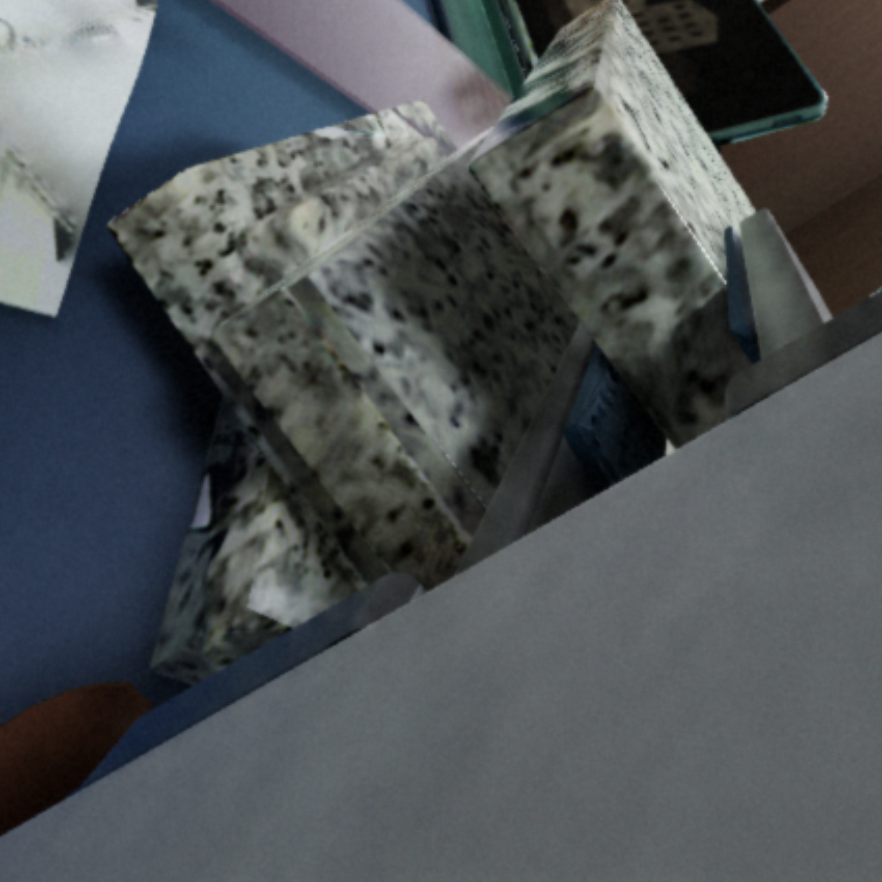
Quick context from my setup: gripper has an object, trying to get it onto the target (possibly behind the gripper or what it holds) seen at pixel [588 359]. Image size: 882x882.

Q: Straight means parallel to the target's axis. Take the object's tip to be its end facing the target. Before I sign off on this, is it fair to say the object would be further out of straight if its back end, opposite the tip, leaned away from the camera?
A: Yes

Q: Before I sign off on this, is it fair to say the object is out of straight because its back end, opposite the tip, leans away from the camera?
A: Yes

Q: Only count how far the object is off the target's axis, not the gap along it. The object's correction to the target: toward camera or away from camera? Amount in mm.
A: Away from camera, 5.6 mm.

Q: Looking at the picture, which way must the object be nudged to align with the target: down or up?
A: Down

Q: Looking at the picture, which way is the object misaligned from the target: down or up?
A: Up

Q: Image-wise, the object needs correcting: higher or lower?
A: Lower
